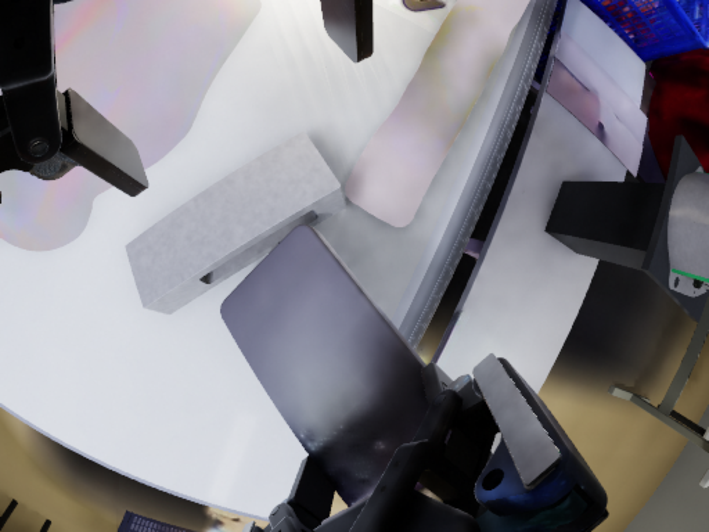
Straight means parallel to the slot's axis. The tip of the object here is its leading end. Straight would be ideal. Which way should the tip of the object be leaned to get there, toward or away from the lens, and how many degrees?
Toward the lens, 7°
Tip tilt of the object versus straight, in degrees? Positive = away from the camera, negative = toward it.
+7°
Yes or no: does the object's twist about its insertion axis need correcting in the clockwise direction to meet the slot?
Yes
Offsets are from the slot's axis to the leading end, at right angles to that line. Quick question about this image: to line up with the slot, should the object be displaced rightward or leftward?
It should be displaced rightward.
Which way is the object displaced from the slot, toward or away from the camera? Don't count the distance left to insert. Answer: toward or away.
away
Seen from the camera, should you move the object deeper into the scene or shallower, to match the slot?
Shallower
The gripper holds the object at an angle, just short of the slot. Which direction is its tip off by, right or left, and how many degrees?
Left, 6 degrees
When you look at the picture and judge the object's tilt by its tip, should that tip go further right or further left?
The tip should go further right.
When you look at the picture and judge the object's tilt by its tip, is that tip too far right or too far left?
The tip is too far left.
